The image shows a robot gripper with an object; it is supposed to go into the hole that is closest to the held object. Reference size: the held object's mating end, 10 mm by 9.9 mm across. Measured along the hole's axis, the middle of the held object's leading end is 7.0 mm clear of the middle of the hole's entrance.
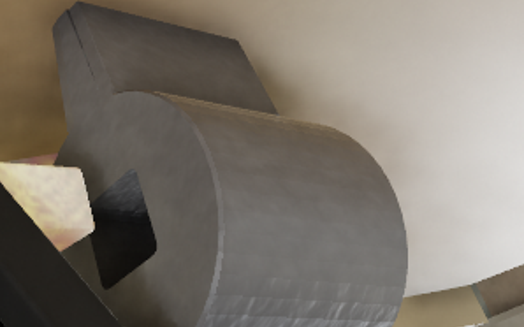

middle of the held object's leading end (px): [74, 210]
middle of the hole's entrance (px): [119, 229]
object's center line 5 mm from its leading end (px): [45, 209]
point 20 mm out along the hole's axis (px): [4, 217]
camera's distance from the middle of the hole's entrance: 14.7 cm
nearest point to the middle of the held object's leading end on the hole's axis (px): [80, 225]
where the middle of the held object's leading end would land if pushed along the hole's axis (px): [112, 214]
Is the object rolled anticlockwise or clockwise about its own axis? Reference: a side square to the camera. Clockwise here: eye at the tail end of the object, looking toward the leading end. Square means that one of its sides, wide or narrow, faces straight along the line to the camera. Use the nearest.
anticlockwise
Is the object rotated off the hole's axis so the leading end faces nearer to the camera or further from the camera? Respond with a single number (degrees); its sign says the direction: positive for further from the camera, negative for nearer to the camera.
-2.2
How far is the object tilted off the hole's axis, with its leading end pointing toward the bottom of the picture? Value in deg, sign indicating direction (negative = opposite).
-3.7
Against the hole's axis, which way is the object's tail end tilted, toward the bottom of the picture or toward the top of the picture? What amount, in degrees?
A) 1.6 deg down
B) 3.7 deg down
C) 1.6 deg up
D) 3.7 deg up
B
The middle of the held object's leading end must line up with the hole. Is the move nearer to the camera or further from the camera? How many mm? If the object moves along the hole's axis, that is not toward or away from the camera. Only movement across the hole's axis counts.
nearer, 1.7 mm
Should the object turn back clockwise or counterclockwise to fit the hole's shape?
counterclockwise
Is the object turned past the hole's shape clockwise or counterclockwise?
clockwise
